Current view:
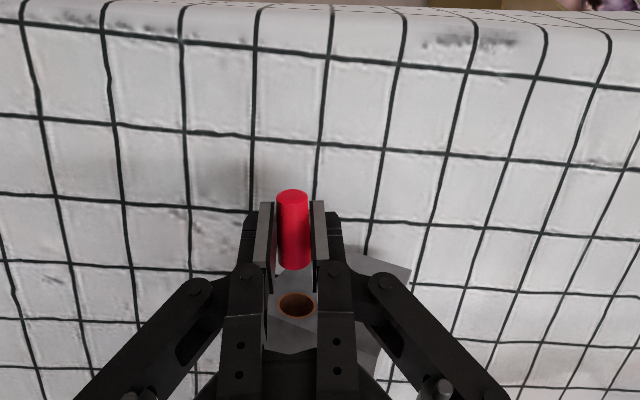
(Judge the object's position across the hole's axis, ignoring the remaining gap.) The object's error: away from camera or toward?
Away from the camera.

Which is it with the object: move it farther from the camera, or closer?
Move it closer to the camera, 5.5 mm.

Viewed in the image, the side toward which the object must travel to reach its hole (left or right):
Right

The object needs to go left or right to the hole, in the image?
Right

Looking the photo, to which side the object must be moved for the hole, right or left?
Right

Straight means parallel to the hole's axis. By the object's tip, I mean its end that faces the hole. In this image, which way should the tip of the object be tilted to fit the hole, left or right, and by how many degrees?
Left, 5 degrees

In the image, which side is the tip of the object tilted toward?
Right

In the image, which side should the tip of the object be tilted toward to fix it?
Left

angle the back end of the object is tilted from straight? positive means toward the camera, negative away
+6°

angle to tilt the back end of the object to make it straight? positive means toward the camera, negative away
-6°
